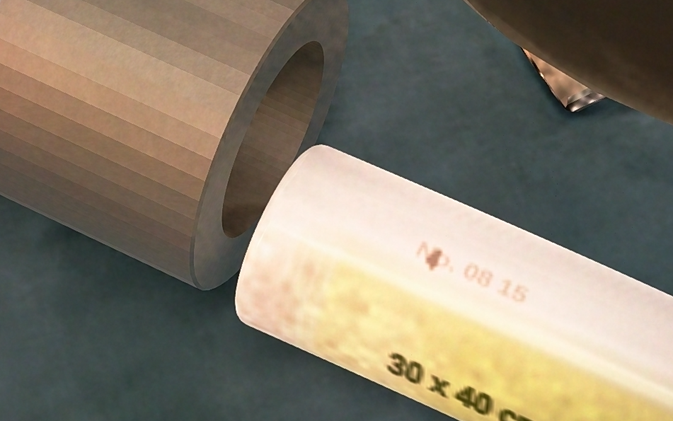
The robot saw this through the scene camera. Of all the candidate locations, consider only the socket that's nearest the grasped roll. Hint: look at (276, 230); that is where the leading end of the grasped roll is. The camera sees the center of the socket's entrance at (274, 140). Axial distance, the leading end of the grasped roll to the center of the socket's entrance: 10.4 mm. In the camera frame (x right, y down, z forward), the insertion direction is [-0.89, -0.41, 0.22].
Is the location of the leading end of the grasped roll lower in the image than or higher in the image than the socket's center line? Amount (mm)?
16.1 mm lower
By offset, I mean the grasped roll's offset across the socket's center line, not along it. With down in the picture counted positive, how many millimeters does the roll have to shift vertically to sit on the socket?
-16.1 mm
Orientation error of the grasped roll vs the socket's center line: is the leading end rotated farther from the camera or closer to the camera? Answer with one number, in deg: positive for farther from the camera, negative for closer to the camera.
-1
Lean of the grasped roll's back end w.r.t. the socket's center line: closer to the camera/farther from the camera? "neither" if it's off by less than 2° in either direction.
neither
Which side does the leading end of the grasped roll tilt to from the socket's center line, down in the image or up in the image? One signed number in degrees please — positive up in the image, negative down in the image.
0
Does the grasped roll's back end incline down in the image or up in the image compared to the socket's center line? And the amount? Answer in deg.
0°
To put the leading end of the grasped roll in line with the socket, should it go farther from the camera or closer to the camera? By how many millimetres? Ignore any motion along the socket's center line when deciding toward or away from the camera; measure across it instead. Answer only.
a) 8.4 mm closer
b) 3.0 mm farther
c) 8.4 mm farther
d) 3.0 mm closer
c
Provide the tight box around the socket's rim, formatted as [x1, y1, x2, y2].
[222, 41, 323, 238]
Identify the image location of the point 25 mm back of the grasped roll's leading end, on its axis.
(391, 282)
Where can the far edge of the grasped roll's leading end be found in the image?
(296, 237)
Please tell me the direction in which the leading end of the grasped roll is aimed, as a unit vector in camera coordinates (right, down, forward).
[-0.89, -0.40, 0.20]
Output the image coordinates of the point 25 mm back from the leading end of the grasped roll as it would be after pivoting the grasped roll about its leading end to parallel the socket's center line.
(390, 283)
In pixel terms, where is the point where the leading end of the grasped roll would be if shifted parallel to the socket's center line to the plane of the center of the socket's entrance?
(230, 209)
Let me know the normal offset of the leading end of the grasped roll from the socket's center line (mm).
18.2
